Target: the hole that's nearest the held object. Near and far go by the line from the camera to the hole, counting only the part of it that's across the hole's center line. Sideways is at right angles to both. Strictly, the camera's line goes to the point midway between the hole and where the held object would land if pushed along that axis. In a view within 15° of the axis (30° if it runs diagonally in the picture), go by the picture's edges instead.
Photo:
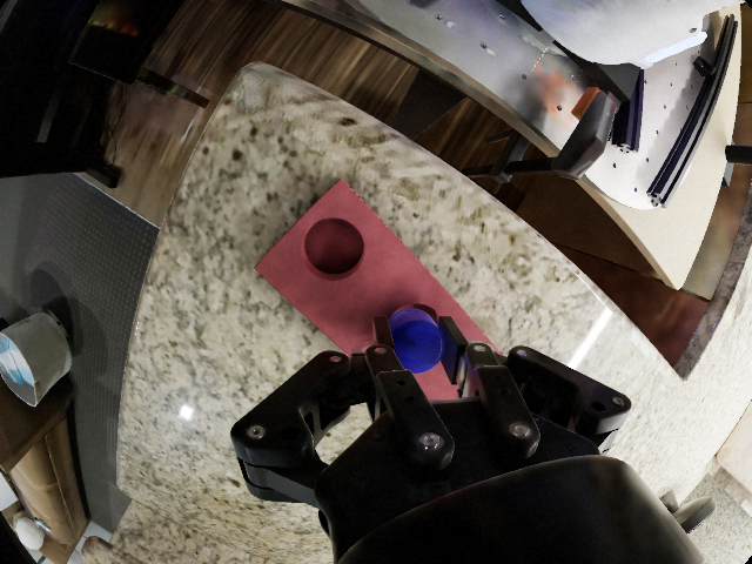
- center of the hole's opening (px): x=414, y=330
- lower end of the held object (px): x=409, y=334
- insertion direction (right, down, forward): [-0.07, -0.28, 0.96]
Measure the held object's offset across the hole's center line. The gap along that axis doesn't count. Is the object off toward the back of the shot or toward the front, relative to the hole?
Toward the front
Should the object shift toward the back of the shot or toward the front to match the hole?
Toward the back
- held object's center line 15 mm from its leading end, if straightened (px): x=414, y=346
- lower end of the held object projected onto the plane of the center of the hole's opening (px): x=407, y=328
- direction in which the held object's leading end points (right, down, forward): [-0.06, -0.18, 0.98]
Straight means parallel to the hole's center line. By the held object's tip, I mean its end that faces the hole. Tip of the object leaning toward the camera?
No
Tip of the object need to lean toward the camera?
Yes
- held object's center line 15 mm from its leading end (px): x=414, y=343
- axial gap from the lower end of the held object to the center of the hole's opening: 8.0 mm
